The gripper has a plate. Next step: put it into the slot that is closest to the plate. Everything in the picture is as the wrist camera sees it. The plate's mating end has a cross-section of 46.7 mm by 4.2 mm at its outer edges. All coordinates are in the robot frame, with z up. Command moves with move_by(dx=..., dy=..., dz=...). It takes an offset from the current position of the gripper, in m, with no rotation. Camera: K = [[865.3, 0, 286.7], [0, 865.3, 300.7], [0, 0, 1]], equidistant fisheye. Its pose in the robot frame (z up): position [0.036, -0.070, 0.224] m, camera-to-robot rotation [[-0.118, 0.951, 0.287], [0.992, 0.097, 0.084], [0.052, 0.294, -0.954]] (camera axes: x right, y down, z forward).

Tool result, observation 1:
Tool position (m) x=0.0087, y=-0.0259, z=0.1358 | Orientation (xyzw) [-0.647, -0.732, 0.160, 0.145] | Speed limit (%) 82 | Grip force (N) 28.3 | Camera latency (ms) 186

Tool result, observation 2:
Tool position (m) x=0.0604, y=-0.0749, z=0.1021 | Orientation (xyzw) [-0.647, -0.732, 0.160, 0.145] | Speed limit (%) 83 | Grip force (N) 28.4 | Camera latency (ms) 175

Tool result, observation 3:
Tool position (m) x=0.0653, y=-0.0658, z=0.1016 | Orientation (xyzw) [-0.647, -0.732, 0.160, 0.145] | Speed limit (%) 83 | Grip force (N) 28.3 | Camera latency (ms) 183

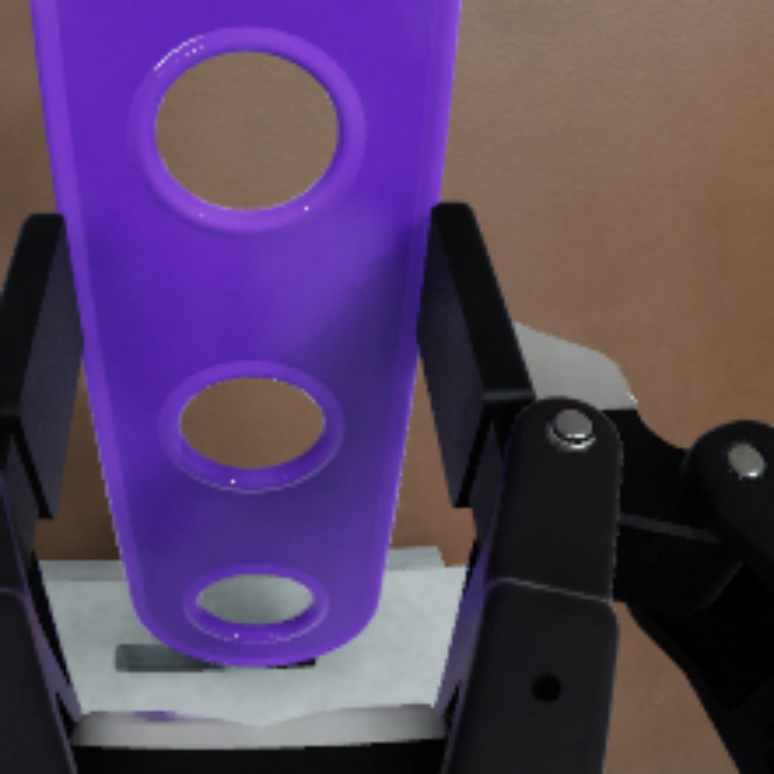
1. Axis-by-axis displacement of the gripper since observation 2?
x=0.0049, y=0.0091, z=-0.0005
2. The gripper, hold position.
move_by(dx=0.0000, dy=0.0000, dz=0.0000)
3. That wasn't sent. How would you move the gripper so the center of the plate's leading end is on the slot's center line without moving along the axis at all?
move_by(dx=-0.0013, dy=-0.0108, dz=-0.0063)
